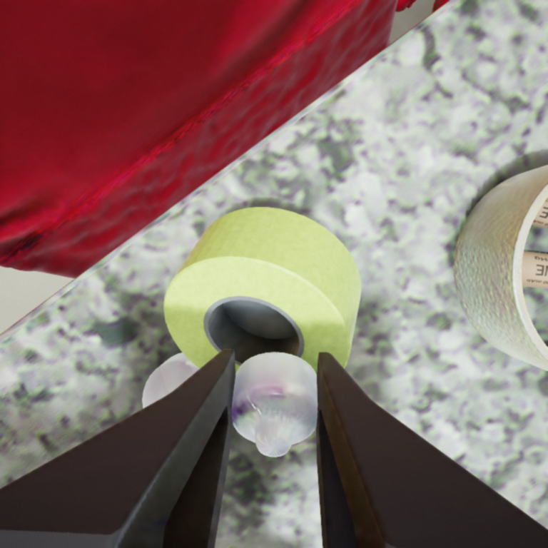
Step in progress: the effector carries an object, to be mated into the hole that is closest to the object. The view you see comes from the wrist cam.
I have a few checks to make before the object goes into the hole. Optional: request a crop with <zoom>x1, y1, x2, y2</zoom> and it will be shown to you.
<zoom>100, 210, 400, 510</zoom>
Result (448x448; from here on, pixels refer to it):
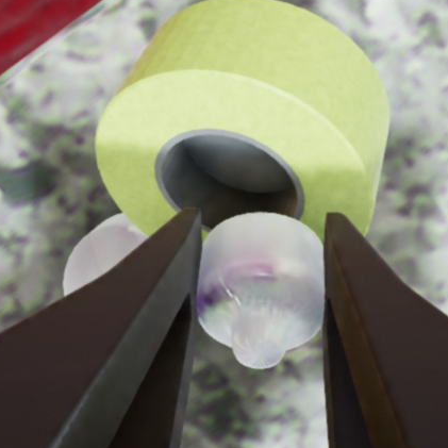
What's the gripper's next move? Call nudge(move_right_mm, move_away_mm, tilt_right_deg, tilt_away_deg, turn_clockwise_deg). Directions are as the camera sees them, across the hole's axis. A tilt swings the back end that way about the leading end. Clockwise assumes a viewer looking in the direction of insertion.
nudge(-10.4, -0.5, -11, 7, 0)
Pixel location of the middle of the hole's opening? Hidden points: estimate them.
x=228, y=188
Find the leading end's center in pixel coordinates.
x=263, y=255
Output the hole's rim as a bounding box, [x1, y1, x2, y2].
[161, 134, 297, 236]
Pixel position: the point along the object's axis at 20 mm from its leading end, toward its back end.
x=258, y=350
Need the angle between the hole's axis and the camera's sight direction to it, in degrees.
49°
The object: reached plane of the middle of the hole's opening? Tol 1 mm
No
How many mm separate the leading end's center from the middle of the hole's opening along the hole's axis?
12 mm
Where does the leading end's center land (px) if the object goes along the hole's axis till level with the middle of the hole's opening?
x=278, y=208
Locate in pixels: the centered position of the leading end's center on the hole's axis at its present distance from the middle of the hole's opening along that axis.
x=209, y=233
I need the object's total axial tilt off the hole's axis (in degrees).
13°
